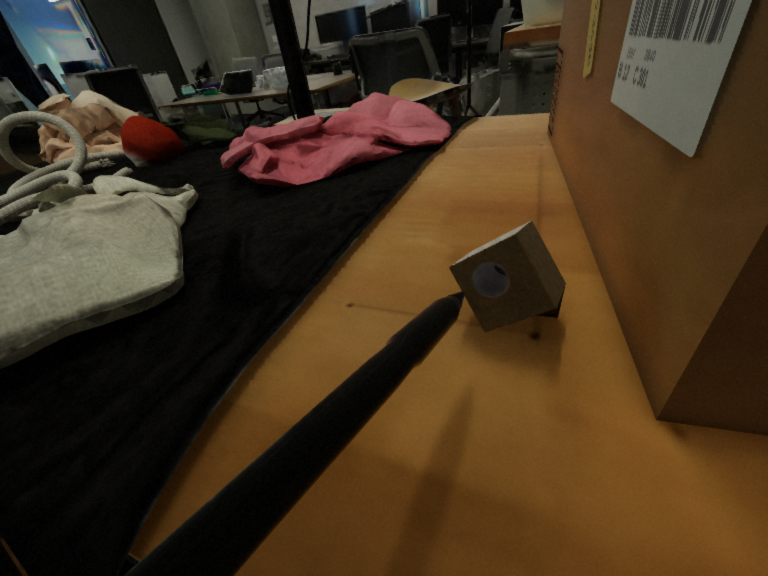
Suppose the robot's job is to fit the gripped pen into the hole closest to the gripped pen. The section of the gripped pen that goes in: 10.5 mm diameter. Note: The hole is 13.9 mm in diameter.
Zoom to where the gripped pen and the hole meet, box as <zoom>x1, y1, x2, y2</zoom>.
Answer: <zoom>400, 240, 540, 380</zoom>
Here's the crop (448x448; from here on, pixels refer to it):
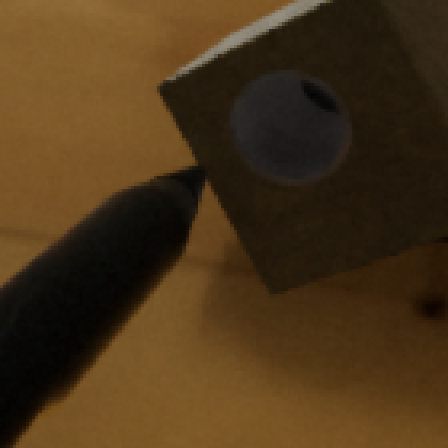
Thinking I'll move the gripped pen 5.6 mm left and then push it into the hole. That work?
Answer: Not yet. That move goes the wrong way. Shift the gripped pen 5.6 mm right. Then guide it straight in.
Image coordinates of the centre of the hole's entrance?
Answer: (288, 128)
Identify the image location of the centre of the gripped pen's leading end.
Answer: (197, 173)
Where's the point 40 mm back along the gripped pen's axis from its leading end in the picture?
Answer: (49, 322)
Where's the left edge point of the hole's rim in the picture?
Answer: (236, 119)
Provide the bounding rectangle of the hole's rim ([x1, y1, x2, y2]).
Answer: [236, 77, 344, 179]
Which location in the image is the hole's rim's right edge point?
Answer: (344, 138)
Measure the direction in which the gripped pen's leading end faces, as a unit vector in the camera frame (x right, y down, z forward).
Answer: [0.52, -0.32, 0.79]
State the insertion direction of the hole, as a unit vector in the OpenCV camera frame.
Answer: [0.53, -0.31, 0.79]
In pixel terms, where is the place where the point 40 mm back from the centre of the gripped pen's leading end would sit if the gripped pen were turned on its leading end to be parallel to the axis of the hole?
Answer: (44, 317)
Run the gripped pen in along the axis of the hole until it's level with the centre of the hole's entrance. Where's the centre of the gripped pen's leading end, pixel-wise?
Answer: (245, 129)
